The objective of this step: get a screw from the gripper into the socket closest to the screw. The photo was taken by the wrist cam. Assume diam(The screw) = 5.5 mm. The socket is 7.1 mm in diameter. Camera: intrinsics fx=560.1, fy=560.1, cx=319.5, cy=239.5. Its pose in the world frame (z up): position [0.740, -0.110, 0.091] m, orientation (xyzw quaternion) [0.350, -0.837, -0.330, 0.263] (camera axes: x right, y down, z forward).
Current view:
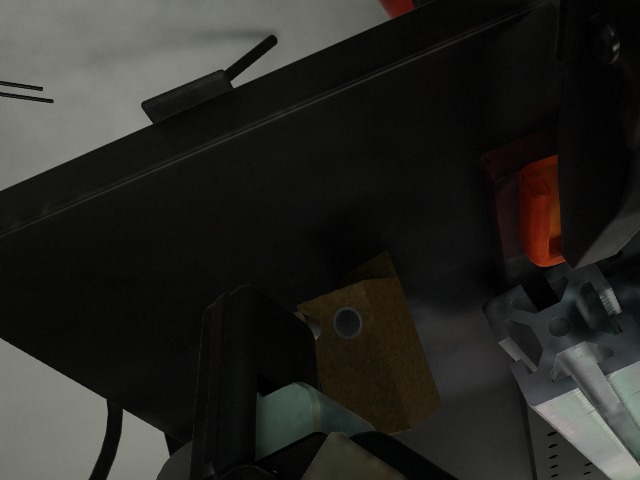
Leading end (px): (312, 330)
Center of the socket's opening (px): (347, 322)
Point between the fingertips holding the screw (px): (264, 320)
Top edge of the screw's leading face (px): (311, 319)
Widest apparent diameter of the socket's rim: 27 px
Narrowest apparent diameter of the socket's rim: 24 px
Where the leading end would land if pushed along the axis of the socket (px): (348, 321)
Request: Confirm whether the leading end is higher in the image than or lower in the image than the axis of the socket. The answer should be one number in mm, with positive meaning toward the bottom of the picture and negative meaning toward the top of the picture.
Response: -0.2
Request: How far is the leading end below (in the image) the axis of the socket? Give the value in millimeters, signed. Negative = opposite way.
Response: -0.2
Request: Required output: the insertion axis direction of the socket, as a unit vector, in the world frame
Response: [-0.89, 0.00, -0.45]
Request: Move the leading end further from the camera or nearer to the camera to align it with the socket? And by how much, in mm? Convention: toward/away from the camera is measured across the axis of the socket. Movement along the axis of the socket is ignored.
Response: Further, 0.3 mm
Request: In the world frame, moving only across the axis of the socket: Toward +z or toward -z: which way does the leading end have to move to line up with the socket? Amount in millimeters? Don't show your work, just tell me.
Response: +z, 0.1 mm
